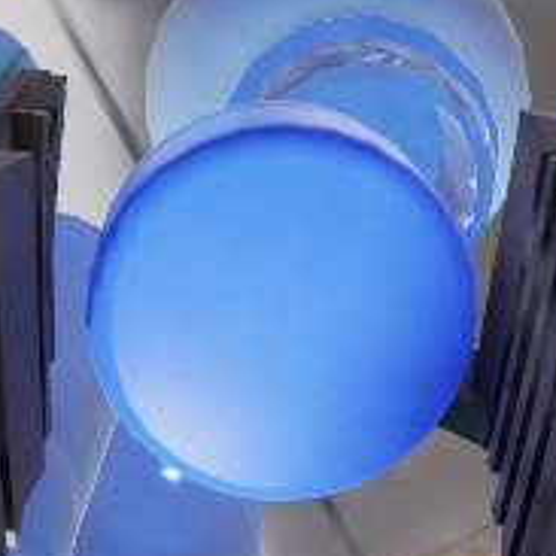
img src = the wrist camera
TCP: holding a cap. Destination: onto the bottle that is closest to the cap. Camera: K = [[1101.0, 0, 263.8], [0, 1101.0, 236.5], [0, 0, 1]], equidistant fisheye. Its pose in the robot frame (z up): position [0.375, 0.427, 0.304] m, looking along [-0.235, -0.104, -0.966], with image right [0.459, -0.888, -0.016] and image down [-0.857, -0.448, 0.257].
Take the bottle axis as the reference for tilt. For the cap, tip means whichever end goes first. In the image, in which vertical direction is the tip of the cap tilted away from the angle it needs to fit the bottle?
Down

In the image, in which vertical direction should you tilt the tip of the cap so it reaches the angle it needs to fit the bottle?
Up

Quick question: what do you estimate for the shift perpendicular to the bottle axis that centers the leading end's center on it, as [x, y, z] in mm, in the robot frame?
[7.7, -6.3, 0.0]

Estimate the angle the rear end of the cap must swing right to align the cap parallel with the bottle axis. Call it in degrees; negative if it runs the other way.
-4

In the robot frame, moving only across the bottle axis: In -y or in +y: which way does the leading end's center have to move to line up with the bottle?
-y

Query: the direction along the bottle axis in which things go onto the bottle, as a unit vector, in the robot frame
[0.00, 0.00, -1.00]

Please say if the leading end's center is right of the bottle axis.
No

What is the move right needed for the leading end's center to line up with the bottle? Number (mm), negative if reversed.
9

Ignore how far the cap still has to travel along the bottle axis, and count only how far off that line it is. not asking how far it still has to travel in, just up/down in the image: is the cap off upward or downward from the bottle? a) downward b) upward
a

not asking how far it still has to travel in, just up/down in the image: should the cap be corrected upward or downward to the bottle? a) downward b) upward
b
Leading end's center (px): (274, 279)
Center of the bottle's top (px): (371, 187)
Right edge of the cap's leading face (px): (449, 276)
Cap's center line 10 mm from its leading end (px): (282, 313)
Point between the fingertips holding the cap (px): (283, 233)
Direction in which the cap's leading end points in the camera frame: [-0.05, -0.21, 0.98]

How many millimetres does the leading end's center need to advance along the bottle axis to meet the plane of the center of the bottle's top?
Unclear from nearly end-on: probably 10 to 21 mm. A side view would help.
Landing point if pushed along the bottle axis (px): (275, 227)
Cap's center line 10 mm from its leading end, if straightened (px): (273, 319)
